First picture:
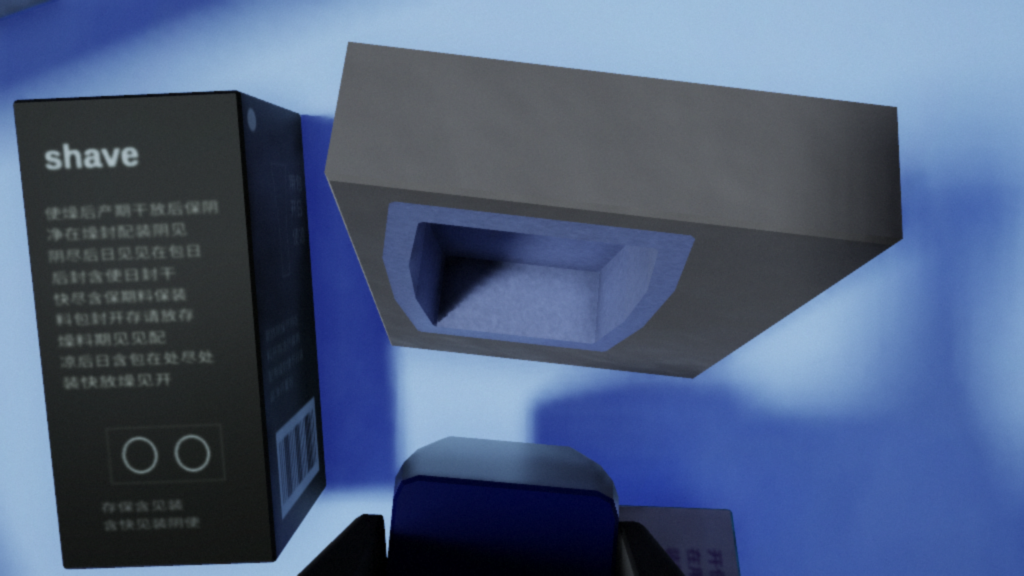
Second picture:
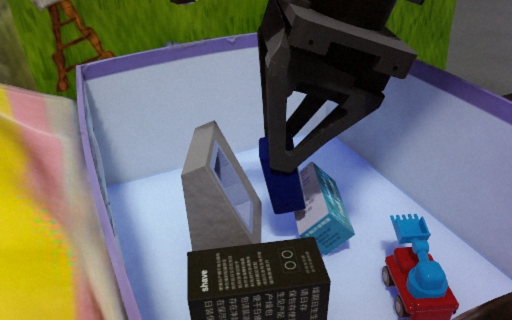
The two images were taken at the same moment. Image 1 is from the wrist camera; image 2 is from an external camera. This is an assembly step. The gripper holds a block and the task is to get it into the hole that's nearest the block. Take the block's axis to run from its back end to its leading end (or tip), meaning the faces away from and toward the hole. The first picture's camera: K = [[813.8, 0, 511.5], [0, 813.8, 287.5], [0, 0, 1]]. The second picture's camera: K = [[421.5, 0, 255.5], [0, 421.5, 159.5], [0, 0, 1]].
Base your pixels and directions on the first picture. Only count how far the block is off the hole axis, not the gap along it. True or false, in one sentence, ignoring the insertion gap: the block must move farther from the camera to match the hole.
False, it must not move farther from the camera.

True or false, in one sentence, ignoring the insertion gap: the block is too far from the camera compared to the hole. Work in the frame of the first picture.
True, it is too far from the camera.

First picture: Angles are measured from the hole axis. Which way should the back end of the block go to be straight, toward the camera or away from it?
Toward the camera, by 12.0°.

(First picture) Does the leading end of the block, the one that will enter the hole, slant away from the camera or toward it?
toward

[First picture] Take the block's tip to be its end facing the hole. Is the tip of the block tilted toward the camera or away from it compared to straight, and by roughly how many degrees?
Toward the camera, 12.0°
